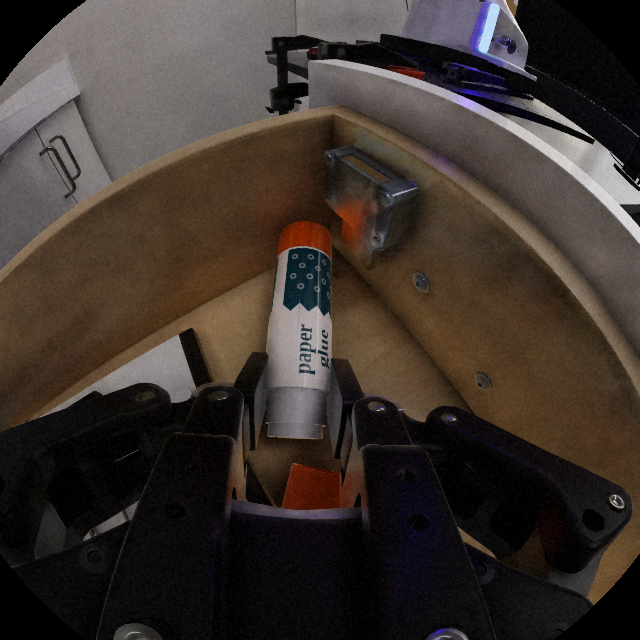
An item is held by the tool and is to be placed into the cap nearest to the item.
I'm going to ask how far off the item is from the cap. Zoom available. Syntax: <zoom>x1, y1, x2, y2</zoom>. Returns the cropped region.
<zoom>170, 230, 440, 500</zoom>
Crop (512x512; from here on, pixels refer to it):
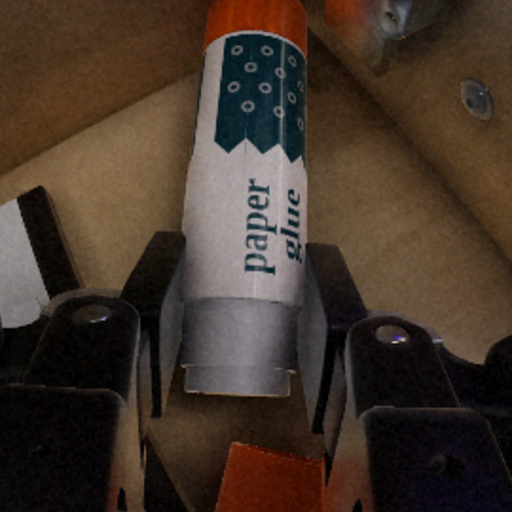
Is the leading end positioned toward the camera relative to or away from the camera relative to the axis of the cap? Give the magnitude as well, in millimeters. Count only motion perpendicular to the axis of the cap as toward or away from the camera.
Can't tell exactly from this view: somewhere between 12.0 mm toward and 8.0 mm away. I'd look again from closer, or from another side.
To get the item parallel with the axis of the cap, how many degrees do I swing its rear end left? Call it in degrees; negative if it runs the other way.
-13
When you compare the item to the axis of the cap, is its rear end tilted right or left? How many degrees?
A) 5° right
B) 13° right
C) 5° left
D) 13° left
D
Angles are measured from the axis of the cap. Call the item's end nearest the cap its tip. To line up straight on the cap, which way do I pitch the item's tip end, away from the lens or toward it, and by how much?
Toward the lens, 3°
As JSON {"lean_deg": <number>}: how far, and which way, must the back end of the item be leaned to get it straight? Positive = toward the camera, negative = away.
{"lean_deg": -3}
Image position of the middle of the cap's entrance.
(299, 458)
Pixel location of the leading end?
(237, 394)
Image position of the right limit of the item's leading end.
(289, 396)
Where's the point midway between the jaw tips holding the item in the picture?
(243, 278)
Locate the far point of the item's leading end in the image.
(240, 395)
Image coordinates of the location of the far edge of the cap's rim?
(296, 455)
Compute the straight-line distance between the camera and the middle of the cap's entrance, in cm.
10.8 cm
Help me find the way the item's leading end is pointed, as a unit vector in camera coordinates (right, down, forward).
[-0.02, 0.90, -0.44]
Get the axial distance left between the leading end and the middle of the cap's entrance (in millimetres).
9.7 mm
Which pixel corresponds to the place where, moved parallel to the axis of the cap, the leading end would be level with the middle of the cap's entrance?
(224, 440)
